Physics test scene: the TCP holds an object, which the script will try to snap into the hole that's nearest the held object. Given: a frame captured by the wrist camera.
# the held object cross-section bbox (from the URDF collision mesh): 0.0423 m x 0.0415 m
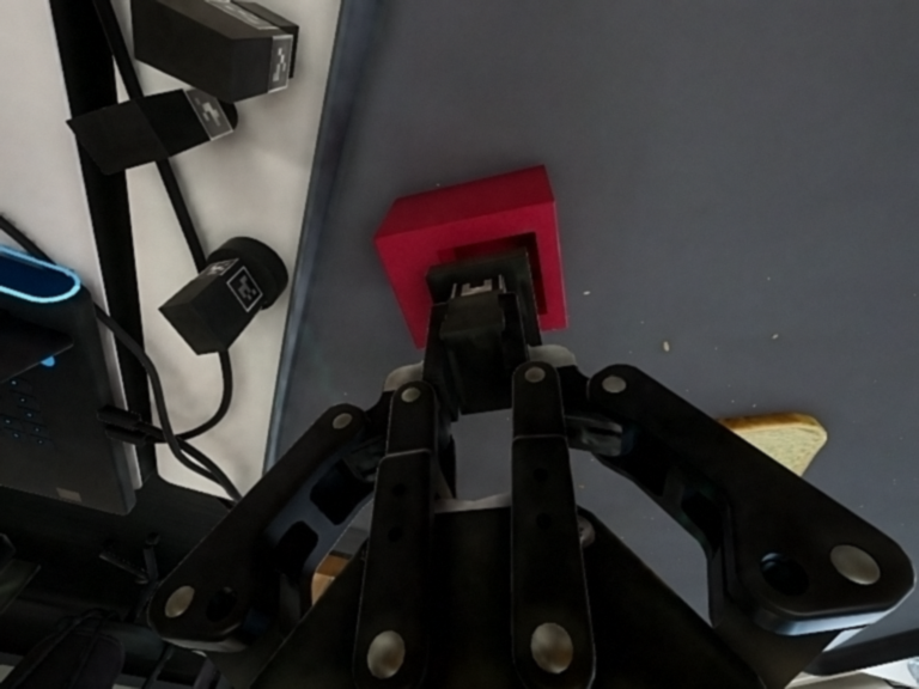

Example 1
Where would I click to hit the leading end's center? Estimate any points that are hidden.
[486, 299]
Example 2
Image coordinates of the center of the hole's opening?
[494, 283]
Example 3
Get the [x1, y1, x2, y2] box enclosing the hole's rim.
[436, 231, 547, 327]
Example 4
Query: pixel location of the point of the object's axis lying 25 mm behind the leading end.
[485, 324]
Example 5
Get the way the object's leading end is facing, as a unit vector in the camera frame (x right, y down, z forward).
[0.08, -0.49, 0.87]
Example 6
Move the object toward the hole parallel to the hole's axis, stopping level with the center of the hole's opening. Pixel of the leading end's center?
[487, 291]
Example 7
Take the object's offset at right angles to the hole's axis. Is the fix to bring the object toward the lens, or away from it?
Toward the lens, 4 mm.
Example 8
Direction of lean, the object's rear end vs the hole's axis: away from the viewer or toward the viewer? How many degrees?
toward, 10°
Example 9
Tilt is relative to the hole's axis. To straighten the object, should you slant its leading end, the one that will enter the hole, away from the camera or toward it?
toward
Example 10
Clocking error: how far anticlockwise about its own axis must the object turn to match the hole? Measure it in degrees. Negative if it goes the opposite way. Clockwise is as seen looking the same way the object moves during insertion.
0
